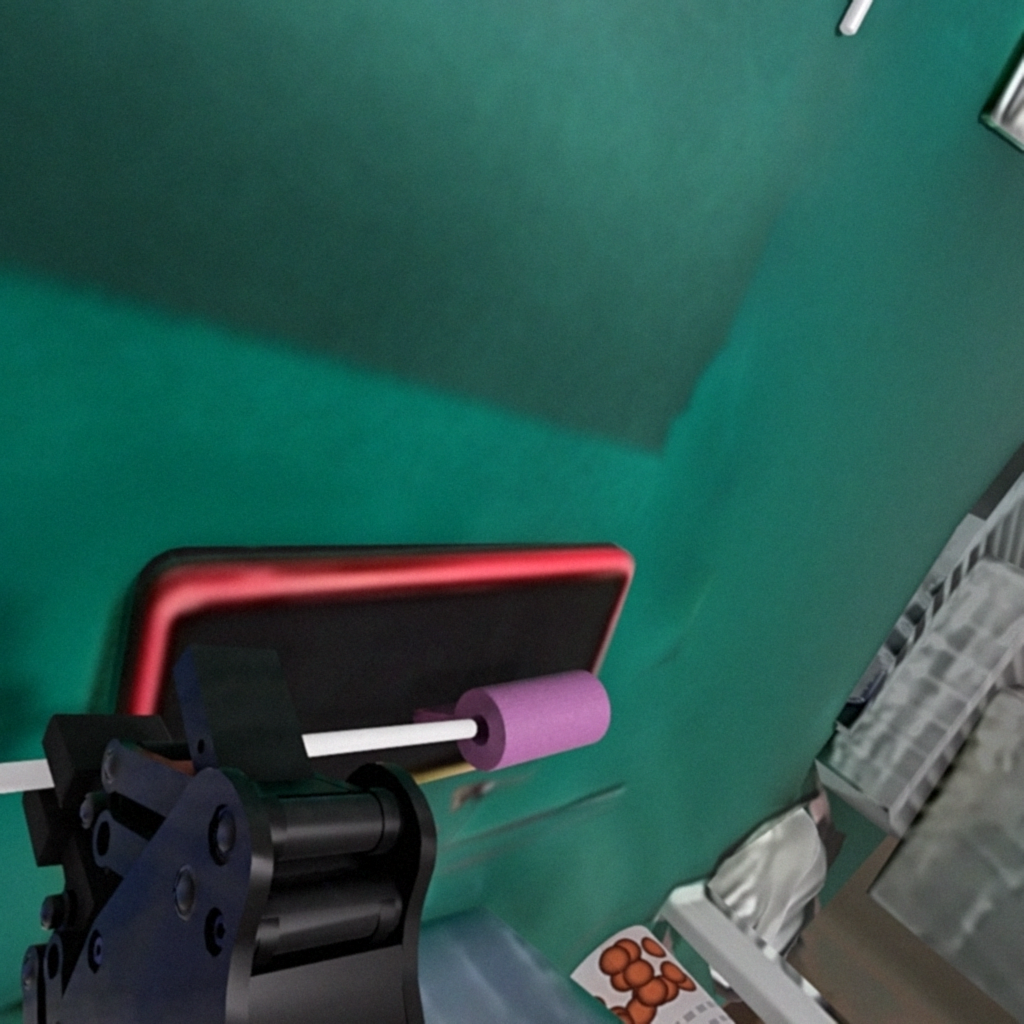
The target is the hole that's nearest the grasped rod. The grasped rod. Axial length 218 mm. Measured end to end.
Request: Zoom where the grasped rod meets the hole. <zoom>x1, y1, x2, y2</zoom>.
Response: <zoom>360, 660, 500, 800</zoom>
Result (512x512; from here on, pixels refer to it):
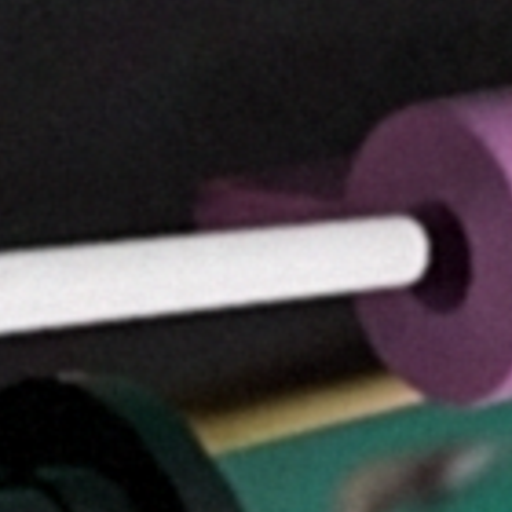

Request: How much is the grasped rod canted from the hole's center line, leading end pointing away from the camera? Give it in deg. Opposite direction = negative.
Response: +9.9

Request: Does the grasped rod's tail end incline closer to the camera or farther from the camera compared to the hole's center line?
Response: Closer

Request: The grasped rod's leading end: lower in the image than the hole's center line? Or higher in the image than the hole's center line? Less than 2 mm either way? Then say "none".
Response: none

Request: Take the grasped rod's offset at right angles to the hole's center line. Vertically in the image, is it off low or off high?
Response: High

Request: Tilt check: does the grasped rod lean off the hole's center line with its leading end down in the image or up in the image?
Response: Down
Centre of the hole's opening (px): [435, 256]
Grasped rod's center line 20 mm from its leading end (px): [215, 269]
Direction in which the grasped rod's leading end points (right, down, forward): [0.63, 0.12, 0.77]
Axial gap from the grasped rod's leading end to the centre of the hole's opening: 2 mm
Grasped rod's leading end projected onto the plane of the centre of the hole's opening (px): [430, 244]
